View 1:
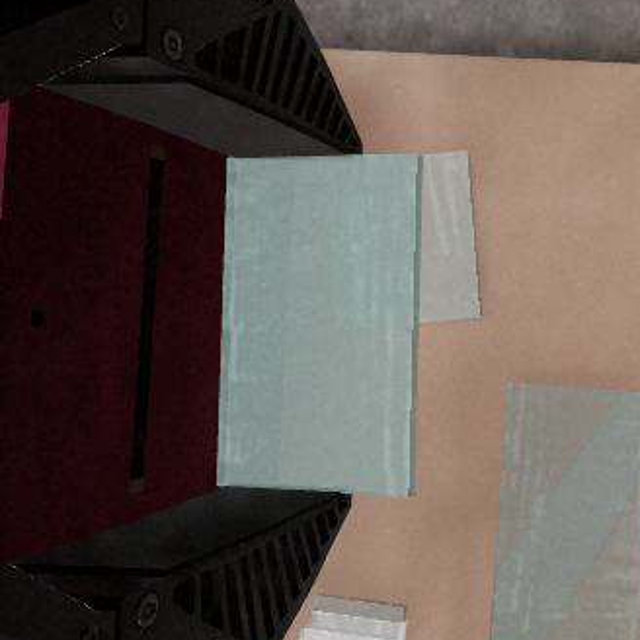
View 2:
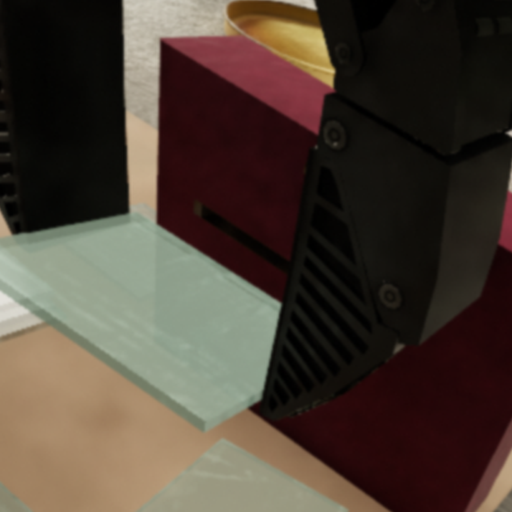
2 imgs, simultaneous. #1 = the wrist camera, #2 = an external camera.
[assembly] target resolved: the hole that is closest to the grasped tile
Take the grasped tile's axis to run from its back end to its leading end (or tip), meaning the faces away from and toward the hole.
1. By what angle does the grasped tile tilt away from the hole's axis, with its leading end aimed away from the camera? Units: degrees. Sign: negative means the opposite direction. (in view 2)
5
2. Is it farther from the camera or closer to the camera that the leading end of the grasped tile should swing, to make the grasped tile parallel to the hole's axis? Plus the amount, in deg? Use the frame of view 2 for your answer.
Closer, 5°
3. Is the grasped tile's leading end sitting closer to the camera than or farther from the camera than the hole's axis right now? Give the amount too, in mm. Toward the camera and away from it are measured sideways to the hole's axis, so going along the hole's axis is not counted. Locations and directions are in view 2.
Closer, 4 mm
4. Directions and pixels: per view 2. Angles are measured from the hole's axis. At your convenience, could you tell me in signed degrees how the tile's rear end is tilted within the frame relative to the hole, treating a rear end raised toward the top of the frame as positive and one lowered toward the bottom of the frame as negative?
+3°
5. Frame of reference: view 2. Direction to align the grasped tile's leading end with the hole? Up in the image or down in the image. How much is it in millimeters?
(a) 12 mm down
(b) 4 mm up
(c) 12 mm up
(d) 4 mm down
d
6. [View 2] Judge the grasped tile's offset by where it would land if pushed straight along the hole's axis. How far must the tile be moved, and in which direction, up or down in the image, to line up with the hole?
4 mm down
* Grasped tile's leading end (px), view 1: (226, 320)
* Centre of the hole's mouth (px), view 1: (147, 317)
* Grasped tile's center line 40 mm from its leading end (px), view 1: (396, 323)
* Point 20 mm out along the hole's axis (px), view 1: (230, 321)
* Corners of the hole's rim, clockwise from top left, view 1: (151, 156), (164, 160), (143, 477), (130, 481)
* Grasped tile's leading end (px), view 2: (236, 280)
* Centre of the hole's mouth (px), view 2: (292, 270)
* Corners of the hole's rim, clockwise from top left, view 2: (202, 204), (391, 328), (387, 340), (201, 217)
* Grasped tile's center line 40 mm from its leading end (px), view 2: (93, 329)
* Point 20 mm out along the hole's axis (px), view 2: (239, 293)
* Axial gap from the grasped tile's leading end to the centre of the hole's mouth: 22 mm
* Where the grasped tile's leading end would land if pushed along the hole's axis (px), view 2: (295, 255)
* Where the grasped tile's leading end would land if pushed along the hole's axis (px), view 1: (131, 316)
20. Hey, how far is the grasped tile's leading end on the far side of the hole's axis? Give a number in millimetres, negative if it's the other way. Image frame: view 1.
-6
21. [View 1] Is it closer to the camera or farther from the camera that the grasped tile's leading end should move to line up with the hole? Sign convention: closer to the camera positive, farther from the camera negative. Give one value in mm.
-6
